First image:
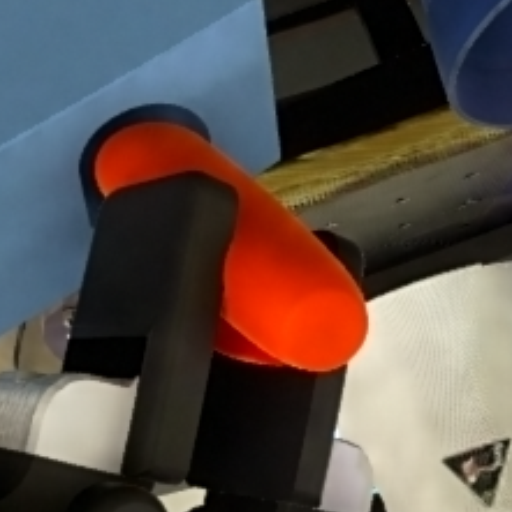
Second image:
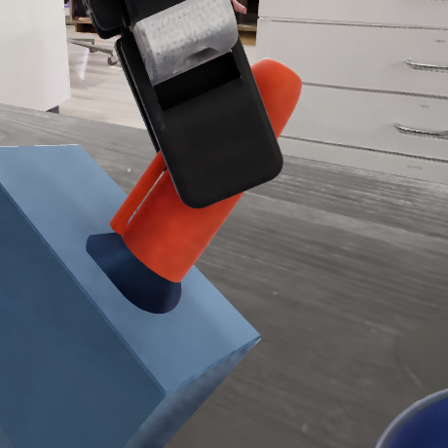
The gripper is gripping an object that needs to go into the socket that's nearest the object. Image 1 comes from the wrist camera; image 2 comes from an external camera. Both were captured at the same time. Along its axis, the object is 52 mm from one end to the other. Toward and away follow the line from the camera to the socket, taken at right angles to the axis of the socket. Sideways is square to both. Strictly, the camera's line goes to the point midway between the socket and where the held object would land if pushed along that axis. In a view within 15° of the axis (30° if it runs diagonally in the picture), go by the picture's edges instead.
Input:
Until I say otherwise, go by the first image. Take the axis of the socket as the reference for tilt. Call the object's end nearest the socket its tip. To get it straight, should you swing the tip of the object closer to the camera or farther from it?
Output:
closer
